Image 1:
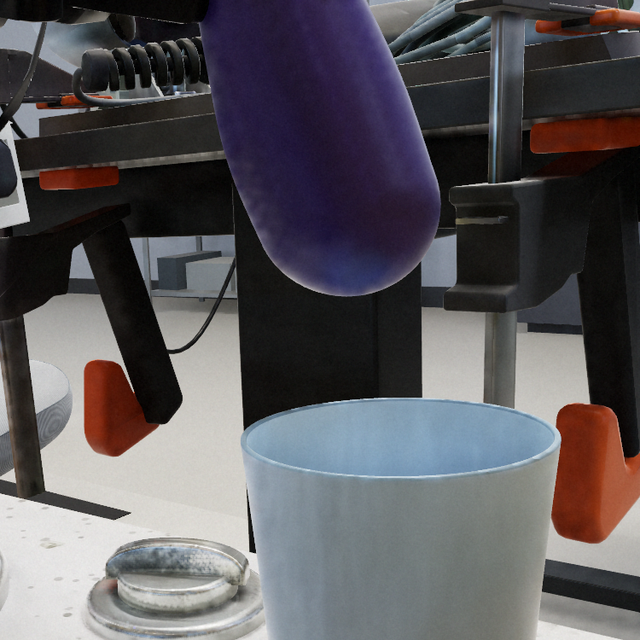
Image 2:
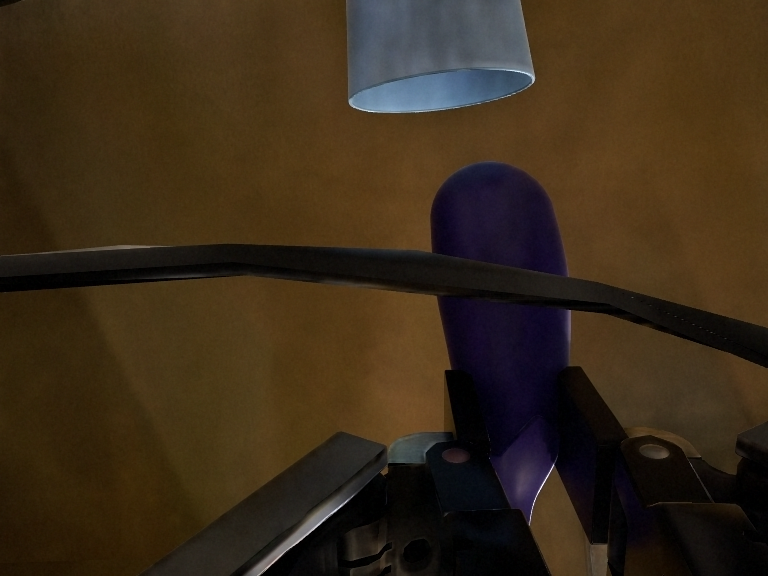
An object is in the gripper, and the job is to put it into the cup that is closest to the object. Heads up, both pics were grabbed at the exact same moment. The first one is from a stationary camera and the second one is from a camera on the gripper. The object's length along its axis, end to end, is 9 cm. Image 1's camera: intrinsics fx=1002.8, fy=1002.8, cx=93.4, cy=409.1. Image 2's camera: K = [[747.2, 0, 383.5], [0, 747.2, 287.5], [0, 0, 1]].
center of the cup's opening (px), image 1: (393, 432)
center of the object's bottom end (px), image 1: (376, 291)
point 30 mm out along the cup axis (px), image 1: (391, 242)
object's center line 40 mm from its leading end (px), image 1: (301, 65)
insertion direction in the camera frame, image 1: [0.08, 0.97, 0.23]
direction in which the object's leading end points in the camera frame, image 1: [0.30, 0.95, -0.05]
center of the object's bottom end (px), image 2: (483, 167)
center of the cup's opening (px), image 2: (441, 93)
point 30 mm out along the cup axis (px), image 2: (452, 208)
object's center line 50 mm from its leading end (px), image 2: (509, 363)
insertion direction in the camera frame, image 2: [-0.11, -0.99, -0.05]
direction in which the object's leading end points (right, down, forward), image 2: [-0.08, -0.95, 0.30]
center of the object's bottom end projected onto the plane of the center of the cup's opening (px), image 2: (475, 82)
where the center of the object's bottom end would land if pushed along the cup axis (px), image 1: (378, 414)

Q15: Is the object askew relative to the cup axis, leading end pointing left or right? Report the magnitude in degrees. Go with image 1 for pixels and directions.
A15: right, 16.9°

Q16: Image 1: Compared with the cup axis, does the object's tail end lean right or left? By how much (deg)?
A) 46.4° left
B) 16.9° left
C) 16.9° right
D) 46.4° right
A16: B

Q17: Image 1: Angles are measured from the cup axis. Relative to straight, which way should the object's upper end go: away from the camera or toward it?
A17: Its upper end should go toward the camera.

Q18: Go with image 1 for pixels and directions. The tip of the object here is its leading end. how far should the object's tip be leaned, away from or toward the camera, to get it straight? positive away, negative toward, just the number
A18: +12.0°

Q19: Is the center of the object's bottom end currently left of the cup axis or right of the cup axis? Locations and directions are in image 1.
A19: left

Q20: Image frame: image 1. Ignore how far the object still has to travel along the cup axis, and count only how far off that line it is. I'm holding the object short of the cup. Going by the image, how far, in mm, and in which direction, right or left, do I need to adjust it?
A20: 2.3 mm, right

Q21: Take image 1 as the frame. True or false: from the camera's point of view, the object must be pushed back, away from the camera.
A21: False

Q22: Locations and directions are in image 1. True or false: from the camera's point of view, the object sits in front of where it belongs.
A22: False

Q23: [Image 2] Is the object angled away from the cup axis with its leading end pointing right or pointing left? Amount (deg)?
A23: left, 1.3°

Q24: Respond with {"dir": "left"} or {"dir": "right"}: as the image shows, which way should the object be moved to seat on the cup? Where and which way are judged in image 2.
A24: {"dir": "left"}

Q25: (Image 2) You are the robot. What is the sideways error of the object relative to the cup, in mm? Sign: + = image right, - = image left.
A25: +8.8 mm
